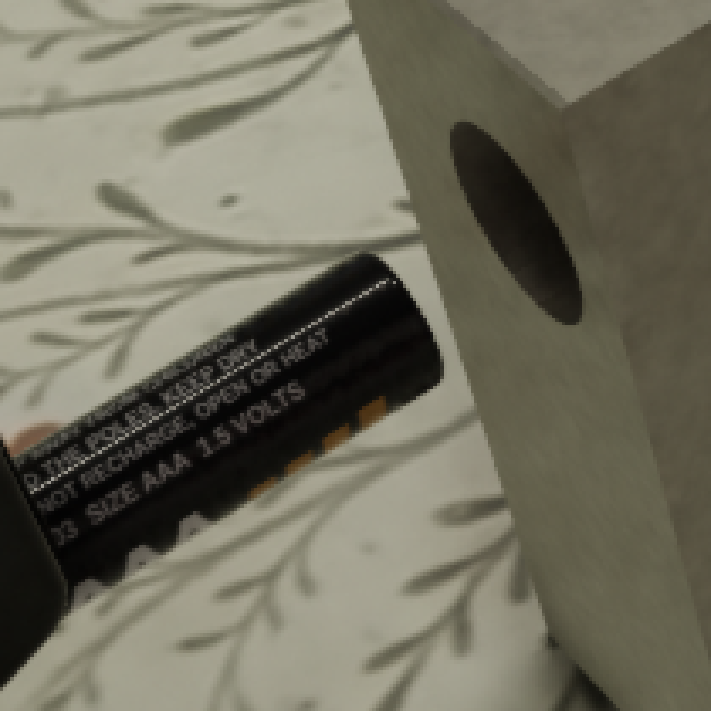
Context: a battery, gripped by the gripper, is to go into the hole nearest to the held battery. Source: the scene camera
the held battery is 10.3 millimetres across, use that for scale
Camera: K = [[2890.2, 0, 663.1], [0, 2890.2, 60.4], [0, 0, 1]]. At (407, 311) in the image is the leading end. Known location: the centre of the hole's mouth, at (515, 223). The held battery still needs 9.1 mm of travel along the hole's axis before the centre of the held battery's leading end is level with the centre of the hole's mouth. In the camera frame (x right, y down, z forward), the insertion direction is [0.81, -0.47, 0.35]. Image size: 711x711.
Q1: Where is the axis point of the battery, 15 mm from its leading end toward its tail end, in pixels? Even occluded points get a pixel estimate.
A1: (211, 431)
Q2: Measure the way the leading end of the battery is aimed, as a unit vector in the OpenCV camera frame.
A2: [0.80, -0.48, 0.35]
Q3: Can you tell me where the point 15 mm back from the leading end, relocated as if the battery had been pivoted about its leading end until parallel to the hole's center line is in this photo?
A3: (210, 430)
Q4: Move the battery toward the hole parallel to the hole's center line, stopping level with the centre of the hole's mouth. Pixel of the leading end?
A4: (522, 242)
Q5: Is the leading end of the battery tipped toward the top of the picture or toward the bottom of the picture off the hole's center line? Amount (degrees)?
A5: 0°
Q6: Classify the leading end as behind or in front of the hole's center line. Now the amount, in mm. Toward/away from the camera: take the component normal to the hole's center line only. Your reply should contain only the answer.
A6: Behind, 0.9 mm
